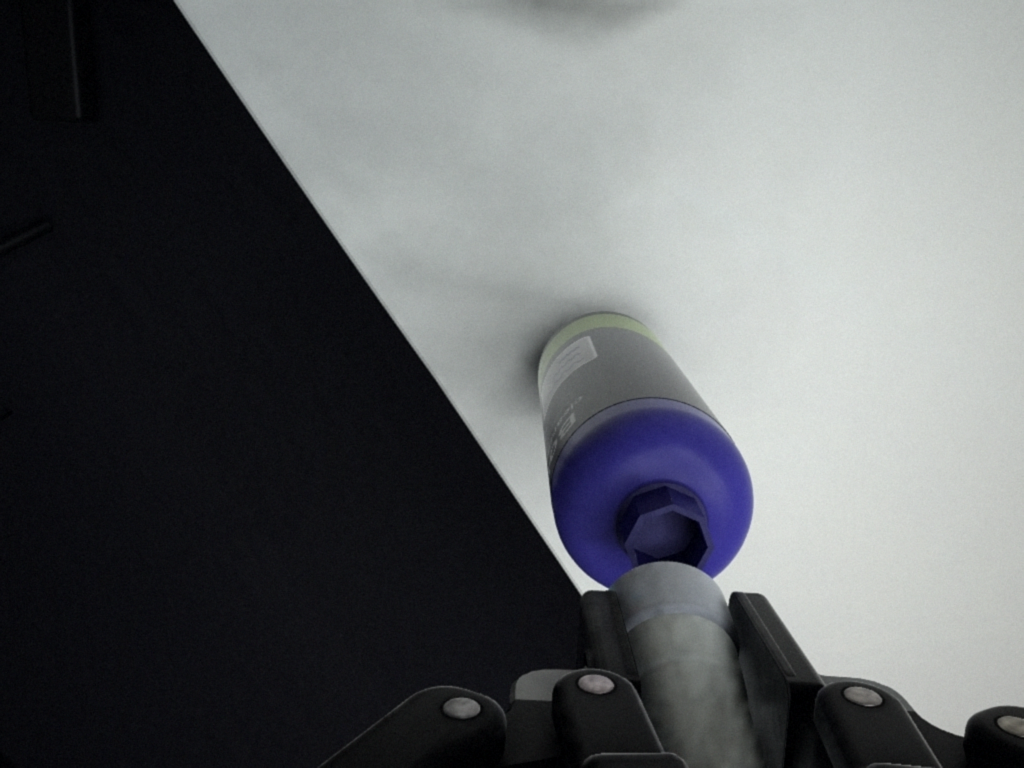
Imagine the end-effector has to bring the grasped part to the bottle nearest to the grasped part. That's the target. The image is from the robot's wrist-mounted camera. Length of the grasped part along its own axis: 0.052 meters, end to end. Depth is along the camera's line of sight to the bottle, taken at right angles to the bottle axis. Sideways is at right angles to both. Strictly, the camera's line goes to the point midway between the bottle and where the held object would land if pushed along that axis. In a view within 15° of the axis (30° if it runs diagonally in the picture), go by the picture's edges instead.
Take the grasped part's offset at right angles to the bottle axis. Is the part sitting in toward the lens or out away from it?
out
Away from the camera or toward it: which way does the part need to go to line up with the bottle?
toward
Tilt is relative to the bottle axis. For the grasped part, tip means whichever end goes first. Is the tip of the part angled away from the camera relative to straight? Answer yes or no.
no
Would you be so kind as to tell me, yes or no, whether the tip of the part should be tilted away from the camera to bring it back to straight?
Yes
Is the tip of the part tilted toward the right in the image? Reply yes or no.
yes
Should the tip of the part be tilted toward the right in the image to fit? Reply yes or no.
no
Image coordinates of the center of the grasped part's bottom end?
(662, 614)
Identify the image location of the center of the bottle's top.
(669, 545)
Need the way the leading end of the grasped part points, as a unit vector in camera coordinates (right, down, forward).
[0.01, -0.36, 0.93]
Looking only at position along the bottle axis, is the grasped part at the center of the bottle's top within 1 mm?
No
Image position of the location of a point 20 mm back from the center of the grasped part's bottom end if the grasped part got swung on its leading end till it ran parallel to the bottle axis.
(681, 674)
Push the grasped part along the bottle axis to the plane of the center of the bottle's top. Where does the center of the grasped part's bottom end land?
(644, 559)
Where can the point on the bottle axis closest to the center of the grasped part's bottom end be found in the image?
(690, 599)
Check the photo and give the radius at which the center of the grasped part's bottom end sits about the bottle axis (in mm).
6
